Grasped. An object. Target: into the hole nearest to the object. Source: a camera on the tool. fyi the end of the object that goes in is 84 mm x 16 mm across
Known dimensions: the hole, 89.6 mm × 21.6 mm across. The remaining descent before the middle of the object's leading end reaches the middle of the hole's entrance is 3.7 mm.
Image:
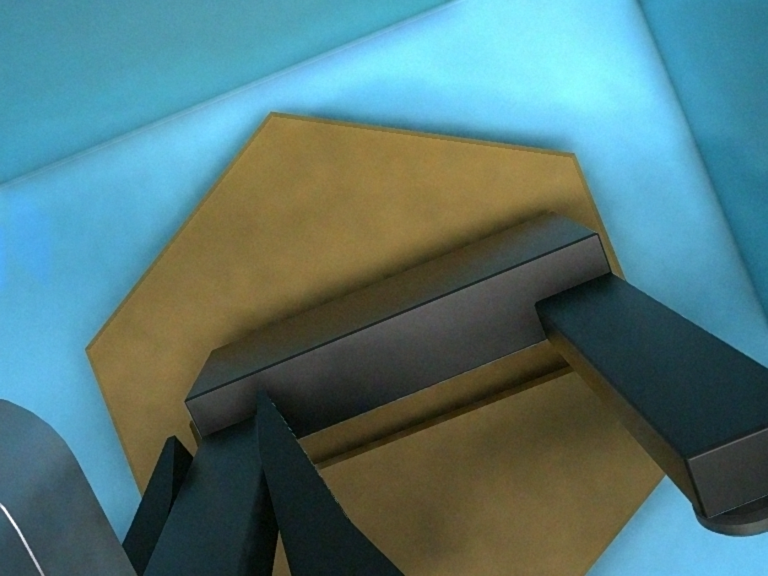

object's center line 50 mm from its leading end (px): [411, 381]
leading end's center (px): [394, 312]
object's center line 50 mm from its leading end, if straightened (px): [382, 318]
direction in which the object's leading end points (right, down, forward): [-0.05, -0.21, 0.98]
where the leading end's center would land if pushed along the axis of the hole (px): [394, 312]
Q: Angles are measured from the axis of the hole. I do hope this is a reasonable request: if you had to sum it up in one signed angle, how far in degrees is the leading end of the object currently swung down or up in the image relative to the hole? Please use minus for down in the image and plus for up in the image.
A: +13°
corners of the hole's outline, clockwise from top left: [187, 421], [546, 280], [581, 368], [221, 508]
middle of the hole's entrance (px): [382, 395]
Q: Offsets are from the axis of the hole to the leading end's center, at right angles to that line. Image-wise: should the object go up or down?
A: Down
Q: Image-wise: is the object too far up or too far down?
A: Too far up
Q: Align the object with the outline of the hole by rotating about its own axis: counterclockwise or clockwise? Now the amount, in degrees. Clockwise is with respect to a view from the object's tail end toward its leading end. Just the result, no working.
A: clockwise, 1 degree
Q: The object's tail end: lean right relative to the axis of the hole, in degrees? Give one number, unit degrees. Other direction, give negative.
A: 5
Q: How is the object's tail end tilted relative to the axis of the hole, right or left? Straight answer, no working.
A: right
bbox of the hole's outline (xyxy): [187, 280, 581, 508]
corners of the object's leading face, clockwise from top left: [210, 350], [554, 209], [578, 274], [239, 411]
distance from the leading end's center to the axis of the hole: 2.0 cm
